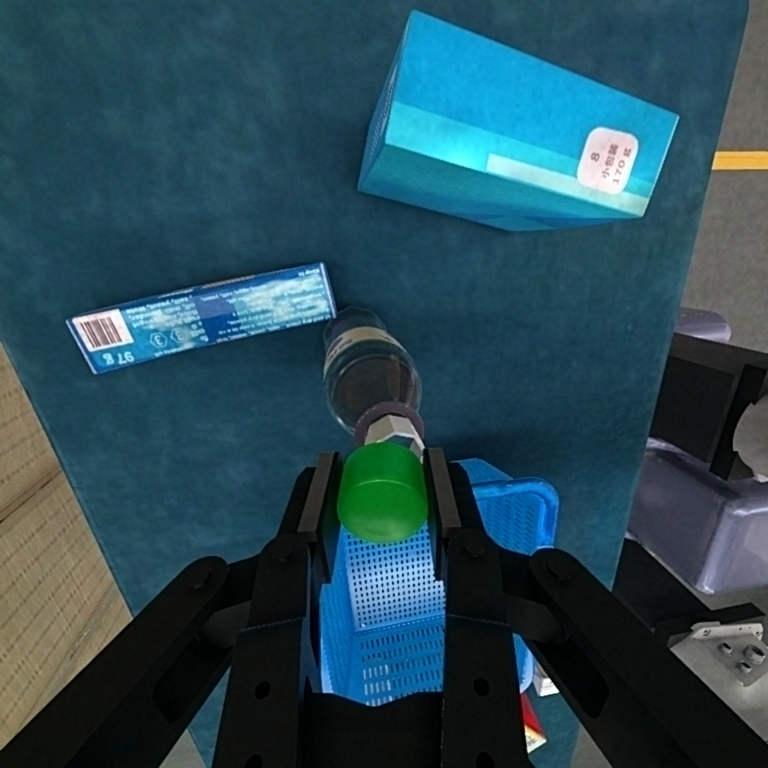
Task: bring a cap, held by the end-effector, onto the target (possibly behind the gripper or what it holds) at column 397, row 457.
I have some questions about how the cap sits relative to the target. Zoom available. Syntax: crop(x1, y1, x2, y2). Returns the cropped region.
crop(290, 400, 450, 560)
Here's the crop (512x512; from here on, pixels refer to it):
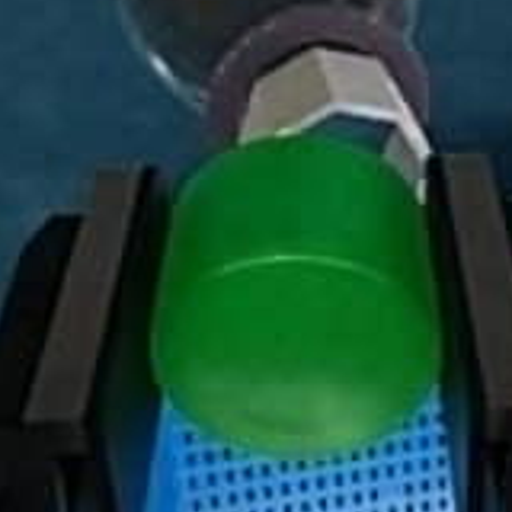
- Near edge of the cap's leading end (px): [264, 137]
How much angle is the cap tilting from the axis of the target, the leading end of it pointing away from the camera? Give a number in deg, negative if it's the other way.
-2
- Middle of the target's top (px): [344, 184]
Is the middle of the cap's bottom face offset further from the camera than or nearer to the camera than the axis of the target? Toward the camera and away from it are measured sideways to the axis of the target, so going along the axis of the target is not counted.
Nearer
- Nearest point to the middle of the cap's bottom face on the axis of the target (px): [370, 255]
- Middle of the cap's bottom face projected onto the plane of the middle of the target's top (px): [280, 170]
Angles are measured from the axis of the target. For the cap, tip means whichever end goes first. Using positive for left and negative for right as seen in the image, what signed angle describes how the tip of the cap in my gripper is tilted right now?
-11°
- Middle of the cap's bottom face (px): [299, 242]
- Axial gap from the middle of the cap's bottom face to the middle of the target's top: 16 mm
